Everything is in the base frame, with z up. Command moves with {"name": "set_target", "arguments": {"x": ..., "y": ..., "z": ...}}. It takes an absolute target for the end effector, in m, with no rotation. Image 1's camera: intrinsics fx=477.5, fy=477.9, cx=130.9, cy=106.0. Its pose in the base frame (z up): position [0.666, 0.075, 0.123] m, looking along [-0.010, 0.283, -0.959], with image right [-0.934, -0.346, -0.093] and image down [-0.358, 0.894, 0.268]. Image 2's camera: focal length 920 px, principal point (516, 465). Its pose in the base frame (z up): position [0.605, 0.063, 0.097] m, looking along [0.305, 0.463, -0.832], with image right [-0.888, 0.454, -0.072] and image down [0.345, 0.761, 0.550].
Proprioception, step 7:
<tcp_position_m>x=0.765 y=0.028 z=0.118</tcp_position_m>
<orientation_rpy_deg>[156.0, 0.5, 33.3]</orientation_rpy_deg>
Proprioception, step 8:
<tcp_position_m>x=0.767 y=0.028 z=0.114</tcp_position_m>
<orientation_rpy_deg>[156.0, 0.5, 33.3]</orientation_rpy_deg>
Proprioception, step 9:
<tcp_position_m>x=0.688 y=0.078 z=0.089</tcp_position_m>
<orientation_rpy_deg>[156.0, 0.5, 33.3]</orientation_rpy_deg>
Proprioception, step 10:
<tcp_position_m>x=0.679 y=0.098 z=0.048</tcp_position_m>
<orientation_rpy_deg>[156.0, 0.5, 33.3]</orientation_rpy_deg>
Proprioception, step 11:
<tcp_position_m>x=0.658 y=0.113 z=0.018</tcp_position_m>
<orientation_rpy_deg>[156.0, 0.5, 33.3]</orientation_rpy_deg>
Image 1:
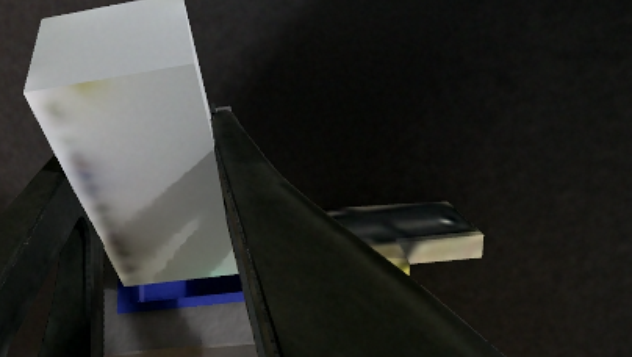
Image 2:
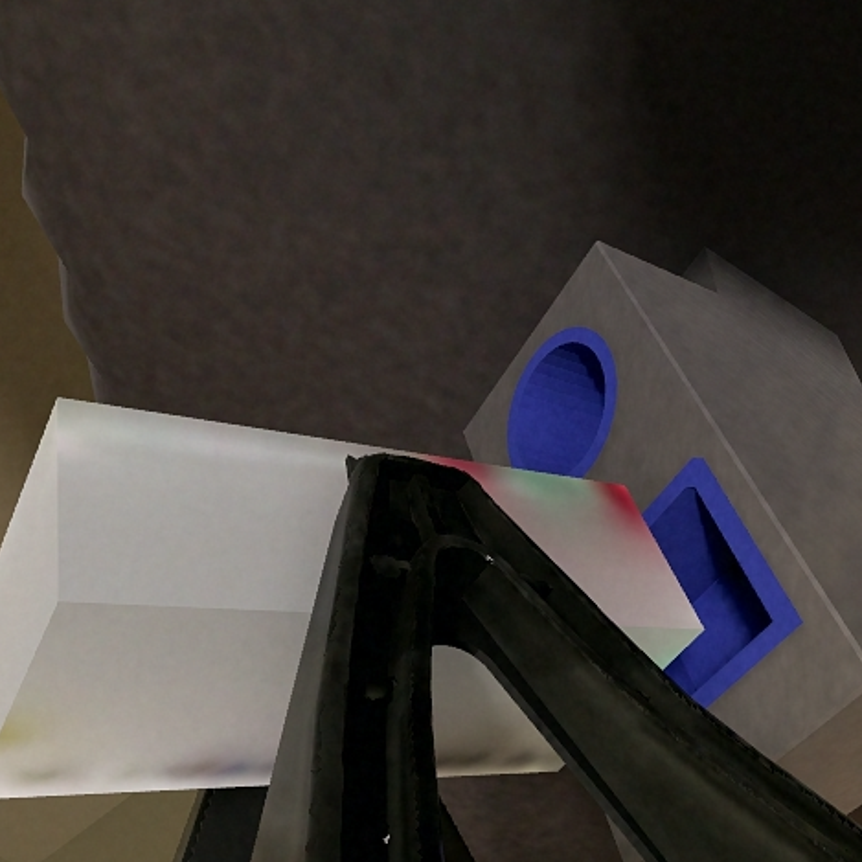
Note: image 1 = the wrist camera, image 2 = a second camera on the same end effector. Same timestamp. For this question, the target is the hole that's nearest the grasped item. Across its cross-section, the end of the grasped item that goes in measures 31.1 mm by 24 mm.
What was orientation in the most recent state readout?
[156.0, 0.5, 33.3]
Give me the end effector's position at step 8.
x=0.767 y=0.028 z=0.114
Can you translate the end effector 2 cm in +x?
{"name": "set_target", "arguments": {"x": 0.678, "y": 0.113, "z": 0.018}}
